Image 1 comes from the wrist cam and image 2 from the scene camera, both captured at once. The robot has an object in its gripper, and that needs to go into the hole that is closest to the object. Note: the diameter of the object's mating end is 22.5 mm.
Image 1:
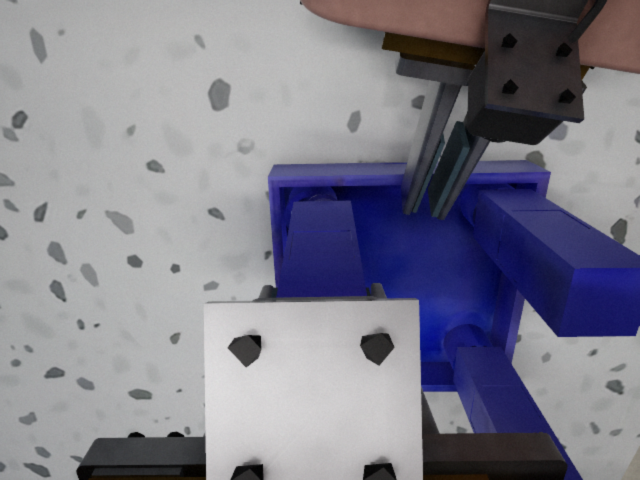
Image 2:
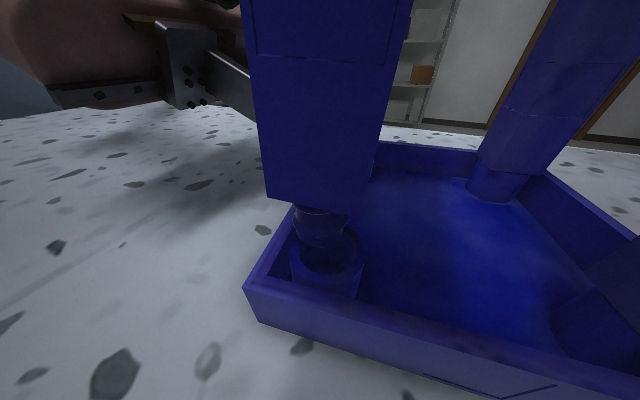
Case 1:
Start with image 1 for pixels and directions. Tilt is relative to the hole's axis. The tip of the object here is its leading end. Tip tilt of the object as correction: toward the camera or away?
As correction, the tip should be tilted 3° away from the camera.
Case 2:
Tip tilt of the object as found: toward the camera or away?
As found, the tip is tilted 3° toward the camera.
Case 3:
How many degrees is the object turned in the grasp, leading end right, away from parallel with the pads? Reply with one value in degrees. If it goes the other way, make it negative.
0
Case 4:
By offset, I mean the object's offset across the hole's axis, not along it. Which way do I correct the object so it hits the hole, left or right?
left
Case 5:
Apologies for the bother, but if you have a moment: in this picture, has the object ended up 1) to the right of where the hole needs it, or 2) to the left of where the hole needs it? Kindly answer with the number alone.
1
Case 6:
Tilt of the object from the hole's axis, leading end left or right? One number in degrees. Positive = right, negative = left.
-1
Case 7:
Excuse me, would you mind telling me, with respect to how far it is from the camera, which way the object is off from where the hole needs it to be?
Too near the camera
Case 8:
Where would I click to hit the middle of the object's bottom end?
[322, 209]
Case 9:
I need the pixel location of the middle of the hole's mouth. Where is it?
[311, 216]
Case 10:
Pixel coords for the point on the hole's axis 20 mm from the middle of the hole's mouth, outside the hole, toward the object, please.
[310, 229]
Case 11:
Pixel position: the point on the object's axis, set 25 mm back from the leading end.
[322, 226]
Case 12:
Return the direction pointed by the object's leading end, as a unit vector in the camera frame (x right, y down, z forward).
[0.01, -0.44, 0.90]
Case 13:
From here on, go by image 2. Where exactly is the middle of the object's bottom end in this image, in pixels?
[319, 229]
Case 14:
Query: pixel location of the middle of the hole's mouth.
[326, 247]
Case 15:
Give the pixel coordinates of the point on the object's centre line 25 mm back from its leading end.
[323, 183]
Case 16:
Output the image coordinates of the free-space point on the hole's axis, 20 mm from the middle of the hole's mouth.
[328, 212]
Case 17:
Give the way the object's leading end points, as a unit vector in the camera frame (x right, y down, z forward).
[-0.06, 0.79, 0.62]
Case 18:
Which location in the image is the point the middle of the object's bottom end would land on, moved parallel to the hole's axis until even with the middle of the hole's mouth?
[319, 233]
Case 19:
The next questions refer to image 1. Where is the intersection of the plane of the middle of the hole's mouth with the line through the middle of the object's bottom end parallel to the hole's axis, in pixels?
[322, 208]
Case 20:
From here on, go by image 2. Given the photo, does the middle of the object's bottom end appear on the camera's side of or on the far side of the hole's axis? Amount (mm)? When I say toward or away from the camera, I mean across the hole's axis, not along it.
8.0 mm to the far side
